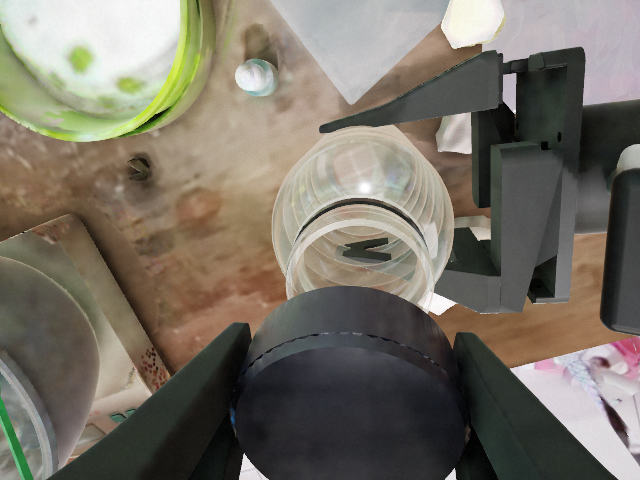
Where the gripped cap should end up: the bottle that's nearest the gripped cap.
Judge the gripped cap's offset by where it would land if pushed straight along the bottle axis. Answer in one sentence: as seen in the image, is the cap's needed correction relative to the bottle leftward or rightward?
Its needed correction is rightward.
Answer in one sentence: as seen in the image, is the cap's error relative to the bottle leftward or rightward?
Its error is leftward.
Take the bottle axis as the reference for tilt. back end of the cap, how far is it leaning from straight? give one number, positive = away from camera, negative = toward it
+6°
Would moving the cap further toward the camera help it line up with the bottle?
Yes
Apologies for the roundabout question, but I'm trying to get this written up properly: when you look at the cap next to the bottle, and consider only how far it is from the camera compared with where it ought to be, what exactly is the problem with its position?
It's too far from the camera
